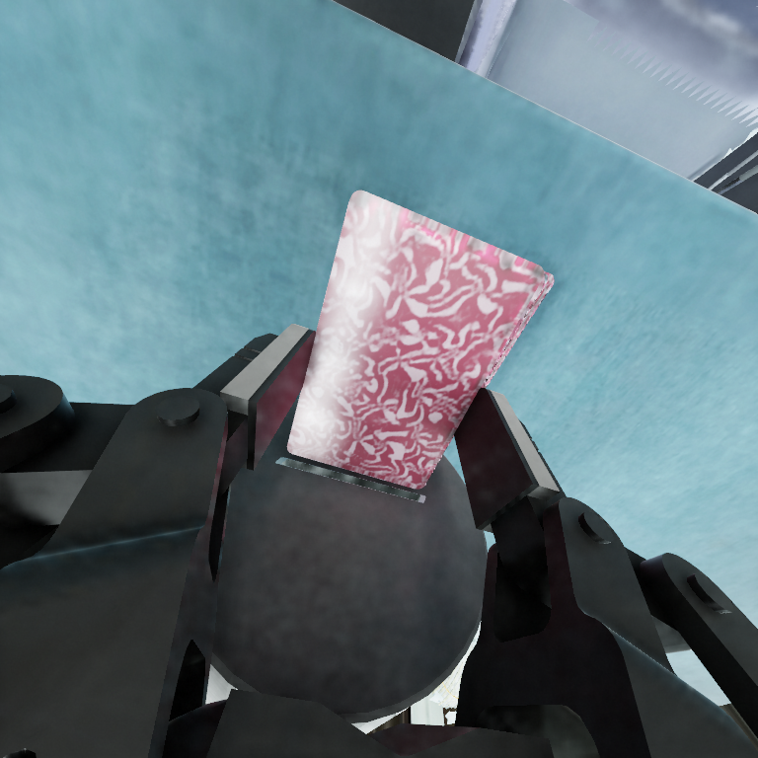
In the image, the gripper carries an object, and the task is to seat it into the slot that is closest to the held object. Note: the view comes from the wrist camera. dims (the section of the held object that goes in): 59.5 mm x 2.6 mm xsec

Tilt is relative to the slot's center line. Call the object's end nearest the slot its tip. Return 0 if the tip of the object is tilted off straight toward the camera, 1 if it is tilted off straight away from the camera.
0
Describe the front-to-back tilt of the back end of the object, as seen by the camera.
Leaning away from the camera
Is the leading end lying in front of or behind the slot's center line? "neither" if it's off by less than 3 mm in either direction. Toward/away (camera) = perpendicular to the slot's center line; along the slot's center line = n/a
neither
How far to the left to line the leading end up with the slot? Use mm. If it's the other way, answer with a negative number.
-0.2
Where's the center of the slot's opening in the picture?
(354, 480)
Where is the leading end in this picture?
(357, 472)
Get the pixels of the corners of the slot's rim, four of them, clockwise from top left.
(285, 457), (420, 494), (421, 502), (281, 464)
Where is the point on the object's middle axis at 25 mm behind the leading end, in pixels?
(377, 423)
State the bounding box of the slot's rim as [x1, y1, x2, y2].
[281, 457, 421, 502]
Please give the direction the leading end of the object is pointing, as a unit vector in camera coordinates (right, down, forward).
[-0.35, 0.87, 0.36]
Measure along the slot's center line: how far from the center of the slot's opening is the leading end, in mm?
5.0 mm
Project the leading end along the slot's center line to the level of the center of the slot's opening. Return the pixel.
(353, 480)
